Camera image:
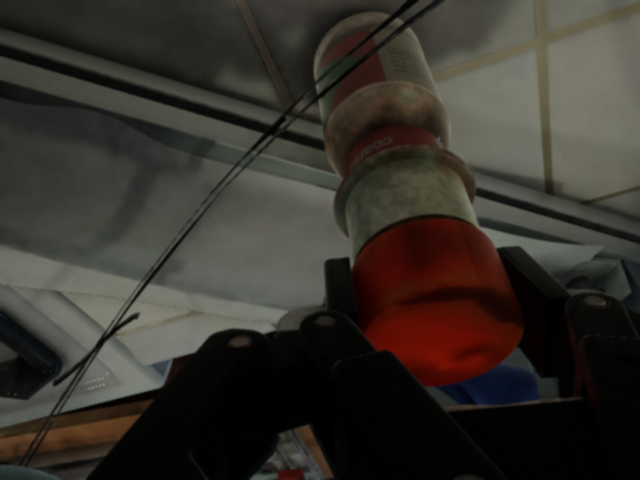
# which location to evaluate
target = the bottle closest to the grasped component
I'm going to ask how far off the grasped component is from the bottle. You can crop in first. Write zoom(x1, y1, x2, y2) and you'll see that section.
zoom(270, 180, 510, 420)
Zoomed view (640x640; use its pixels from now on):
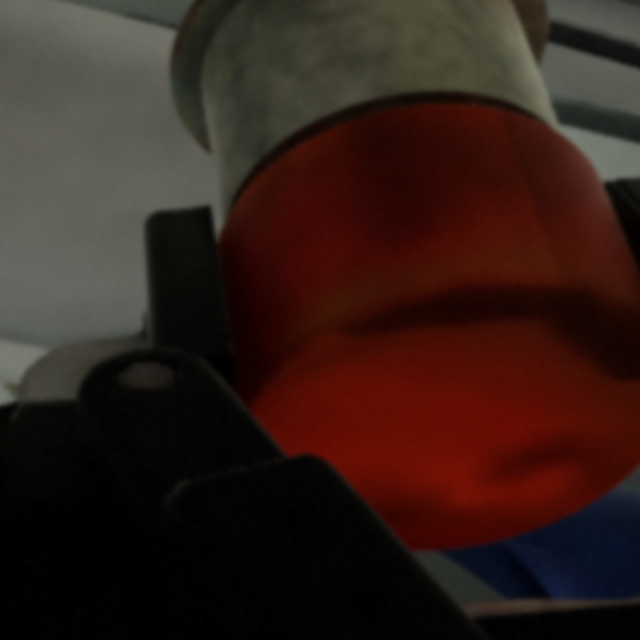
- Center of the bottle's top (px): (399, 215)
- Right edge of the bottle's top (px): (576, 170)
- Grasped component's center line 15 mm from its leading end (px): (438, 357)
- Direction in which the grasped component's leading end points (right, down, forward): [-0.06, -0.68, 0.73]
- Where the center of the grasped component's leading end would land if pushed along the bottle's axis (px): (405, 234)
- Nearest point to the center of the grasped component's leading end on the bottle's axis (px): (403, 230)
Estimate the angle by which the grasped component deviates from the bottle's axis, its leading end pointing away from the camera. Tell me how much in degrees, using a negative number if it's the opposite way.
+4
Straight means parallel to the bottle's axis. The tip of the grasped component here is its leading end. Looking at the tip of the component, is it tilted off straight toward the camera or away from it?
Away
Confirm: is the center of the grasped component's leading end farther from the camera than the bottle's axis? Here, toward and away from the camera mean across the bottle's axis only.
Yes
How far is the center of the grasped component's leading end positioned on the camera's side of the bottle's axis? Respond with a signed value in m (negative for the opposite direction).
-0.0035
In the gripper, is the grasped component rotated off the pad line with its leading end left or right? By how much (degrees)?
1° left
